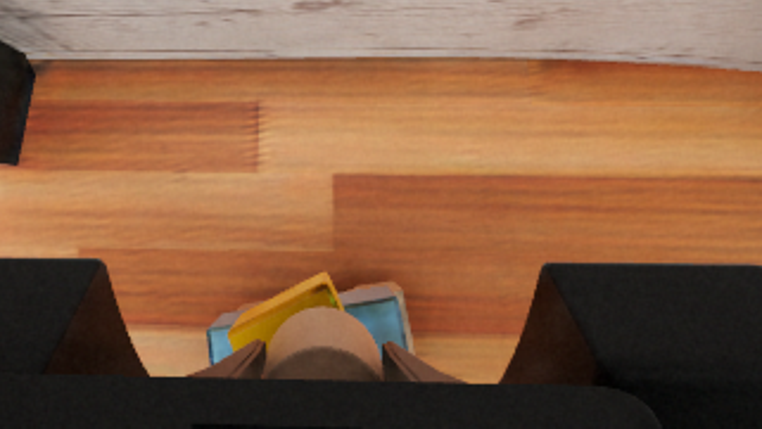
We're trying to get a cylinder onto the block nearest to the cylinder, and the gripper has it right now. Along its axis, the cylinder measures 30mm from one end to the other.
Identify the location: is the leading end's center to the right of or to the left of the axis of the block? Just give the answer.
Right
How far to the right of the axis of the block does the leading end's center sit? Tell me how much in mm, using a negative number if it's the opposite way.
+6
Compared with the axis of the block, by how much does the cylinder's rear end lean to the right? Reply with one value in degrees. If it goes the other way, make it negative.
0
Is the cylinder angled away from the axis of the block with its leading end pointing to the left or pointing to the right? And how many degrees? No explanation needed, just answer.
0°
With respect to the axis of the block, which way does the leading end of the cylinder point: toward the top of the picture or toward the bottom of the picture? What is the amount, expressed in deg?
7° up
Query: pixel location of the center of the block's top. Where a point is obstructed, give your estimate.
(300, 363)
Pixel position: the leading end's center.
(323, 368)
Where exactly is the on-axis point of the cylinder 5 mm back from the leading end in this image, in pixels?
(323, 376)
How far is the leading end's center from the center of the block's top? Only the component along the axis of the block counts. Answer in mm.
Can't tell exactly from nearly end-on: probably 0 to 9 mm. A side view would settle it.
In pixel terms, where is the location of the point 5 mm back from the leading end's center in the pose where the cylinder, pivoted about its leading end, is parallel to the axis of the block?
(323, 373)
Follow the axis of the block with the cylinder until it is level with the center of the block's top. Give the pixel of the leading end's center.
(323, 364)
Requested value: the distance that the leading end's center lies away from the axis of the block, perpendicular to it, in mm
6
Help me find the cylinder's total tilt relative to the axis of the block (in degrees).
7
